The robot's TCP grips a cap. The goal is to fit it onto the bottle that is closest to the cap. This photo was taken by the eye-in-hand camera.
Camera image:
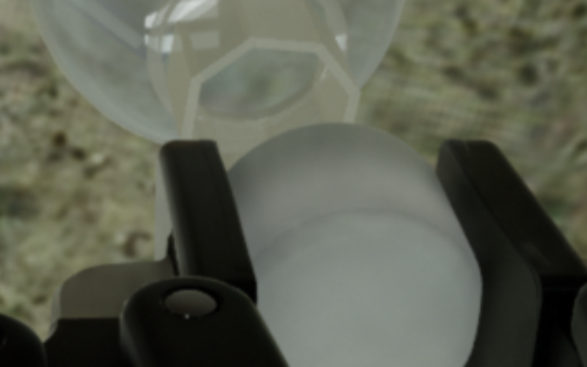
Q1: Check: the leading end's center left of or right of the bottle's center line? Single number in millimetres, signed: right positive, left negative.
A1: 1.8
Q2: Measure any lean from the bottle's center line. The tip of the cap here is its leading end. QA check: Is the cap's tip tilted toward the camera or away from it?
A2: The tip is tilted 4° away from the camera.
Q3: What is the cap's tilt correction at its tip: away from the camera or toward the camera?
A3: The tip needs 4° toward the camera.
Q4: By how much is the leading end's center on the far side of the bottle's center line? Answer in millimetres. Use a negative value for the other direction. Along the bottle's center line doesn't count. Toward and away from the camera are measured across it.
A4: 4.4
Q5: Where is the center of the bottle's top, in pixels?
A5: [270, 117]
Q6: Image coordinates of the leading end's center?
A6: [324, 232]
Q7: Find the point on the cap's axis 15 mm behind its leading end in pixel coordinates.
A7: [349, 305]
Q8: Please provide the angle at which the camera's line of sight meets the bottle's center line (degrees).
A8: 32°
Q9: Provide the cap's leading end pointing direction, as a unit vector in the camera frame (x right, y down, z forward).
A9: [-0.06, -0.43, 0.90]
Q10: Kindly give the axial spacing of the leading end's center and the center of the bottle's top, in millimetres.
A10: 20.6 mm
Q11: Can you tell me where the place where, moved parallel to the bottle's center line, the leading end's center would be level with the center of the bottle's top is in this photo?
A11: [292, 140]
